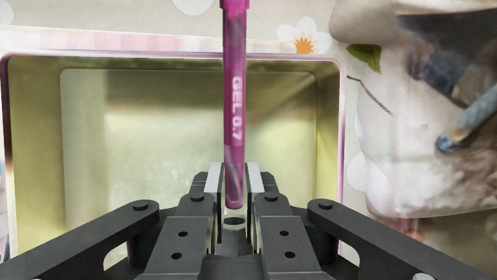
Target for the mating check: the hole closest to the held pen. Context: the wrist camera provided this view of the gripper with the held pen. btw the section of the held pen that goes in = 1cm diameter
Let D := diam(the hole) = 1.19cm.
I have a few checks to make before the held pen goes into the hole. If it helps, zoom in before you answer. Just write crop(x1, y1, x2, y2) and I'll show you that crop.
crop(180, 140, 280, 240)
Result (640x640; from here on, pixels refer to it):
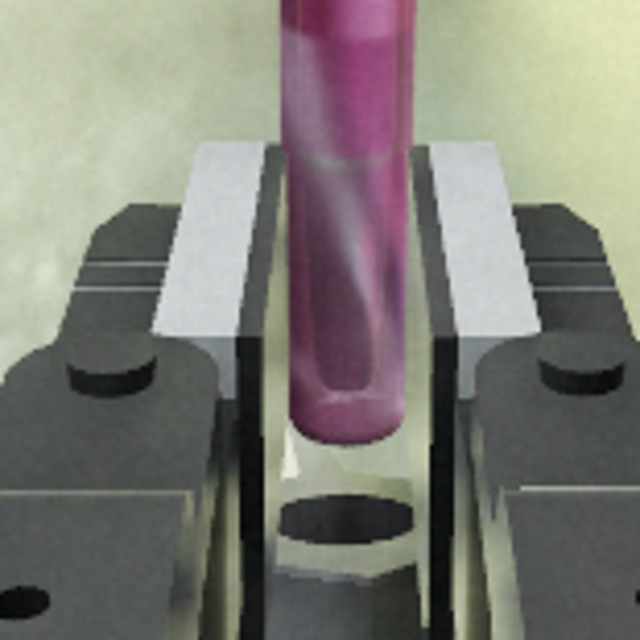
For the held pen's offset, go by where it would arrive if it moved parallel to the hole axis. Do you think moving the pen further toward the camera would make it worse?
No
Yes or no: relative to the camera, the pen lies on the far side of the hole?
Yes
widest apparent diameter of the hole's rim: 152 px
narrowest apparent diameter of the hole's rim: 51 px
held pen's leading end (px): (346, 425)
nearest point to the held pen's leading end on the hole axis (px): (344, 432)
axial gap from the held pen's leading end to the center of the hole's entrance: 6.9 mm
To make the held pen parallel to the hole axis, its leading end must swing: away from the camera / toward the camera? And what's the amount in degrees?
toward, 13.8°
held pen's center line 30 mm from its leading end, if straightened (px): (346, 45)
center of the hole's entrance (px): (344, 518)
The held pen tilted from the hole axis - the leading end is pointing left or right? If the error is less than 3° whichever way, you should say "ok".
ok
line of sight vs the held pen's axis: 59.6°
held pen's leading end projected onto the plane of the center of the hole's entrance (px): (346, 510)
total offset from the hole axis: 1.9 mm
